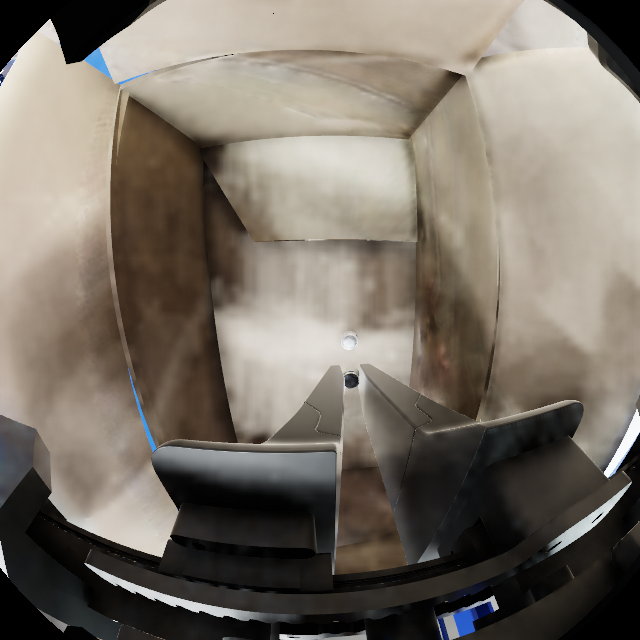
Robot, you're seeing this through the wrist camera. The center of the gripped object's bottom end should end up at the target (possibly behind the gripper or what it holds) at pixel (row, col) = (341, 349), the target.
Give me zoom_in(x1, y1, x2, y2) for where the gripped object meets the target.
zoom_in(290, 320, 390, 420)
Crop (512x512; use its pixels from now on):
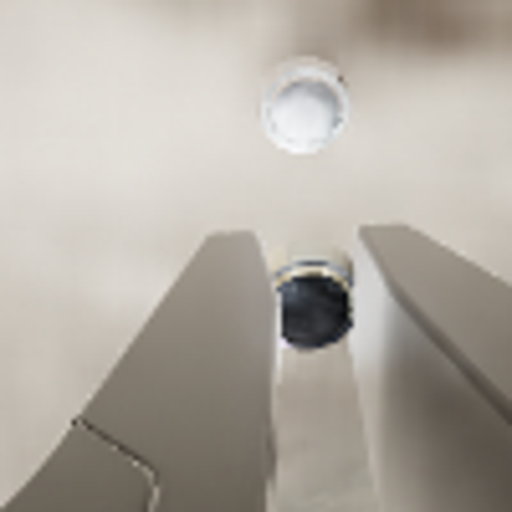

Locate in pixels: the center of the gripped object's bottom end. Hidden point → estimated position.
(303, 286)

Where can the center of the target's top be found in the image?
(306, 112)

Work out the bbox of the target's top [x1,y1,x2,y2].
[260, 68, 352, 155]

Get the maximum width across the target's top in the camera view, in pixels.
92 px

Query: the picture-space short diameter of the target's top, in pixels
86 px

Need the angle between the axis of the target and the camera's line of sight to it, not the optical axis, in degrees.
20°

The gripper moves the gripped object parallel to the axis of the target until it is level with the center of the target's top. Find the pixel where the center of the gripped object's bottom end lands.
(276, 169)

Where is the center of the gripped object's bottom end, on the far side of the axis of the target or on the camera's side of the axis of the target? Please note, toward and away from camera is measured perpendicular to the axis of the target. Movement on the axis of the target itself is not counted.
far side

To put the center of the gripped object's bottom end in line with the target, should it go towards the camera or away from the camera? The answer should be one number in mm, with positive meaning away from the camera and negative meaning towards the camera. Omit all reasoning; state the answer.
-4.7

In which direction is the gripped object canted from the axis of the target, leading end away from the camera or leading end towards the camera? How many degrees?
Can't tell exactly from this view: somewhere between 19° towards and 14° away. I'd look again from closer, or from another side.

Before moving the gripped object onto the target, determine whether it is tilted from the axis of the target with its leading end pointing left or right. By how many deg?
Unclear from this view: somewhere between 14° left and 16° right. A closer look or another angle would help.

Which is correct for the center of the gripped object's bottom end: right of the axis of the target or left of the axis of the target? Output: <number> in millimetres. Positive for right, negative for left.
-4.2

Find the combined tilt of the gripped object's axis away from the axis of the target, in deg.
4°
